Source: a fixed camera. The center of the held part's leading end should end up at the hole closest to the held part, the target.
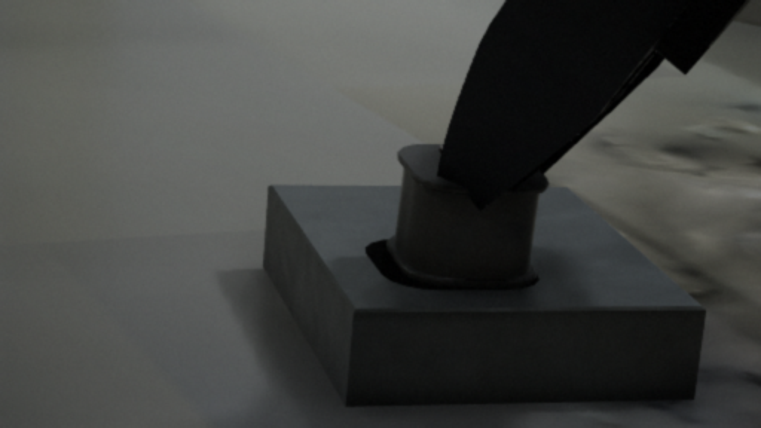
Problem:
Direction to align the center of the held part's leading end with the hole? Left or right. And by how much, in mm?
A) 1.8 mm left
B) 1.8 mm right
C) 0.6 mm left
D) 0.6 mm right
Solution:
A

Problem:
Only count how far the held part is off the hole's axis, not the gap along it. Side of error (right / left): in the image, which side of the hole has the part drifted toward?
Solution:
Right

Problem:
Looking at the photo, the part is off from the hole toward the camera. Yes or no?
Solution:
Yes

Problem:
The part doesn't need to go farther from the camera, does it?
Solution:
Yes, it does.

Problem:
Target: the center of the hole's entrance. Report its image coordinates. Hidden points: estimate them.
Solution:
(451, 263)

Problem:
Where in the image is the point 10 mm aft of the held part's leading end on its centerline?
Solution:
(466, 214)

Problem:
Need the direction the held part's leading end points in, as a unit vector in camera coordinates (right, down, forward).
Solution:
[-0.11, 0.94, 0.32]

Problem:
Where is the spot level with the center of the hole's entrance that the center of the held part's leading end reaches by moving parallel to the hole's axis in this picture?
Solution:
(459, 268)

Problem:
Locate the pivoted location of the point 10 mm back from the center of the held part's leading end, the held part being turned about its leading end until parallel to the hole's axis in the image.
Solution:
(464, 213)

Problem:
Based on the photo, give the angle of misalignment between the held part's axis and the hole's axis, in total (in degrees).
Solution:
2.7°
